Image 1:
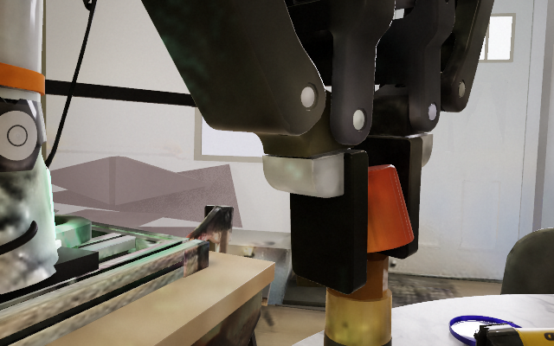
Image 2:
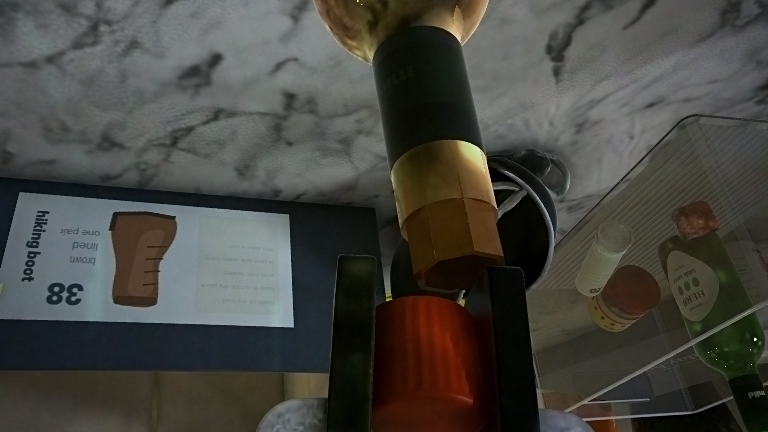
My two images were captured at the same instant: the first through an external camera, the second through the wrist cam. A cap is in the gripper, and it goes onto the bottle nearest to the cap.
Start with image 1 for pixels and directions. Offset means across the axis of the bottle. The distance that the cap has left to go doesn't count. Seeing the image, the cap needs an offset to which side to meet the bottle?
The left

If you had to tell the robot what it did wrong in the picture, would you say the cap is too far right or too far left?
I'd say it's too far right.

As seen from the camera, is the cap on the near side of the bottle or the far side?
near

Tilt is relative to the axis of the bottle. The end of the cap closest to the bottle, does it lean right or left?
It leans right.
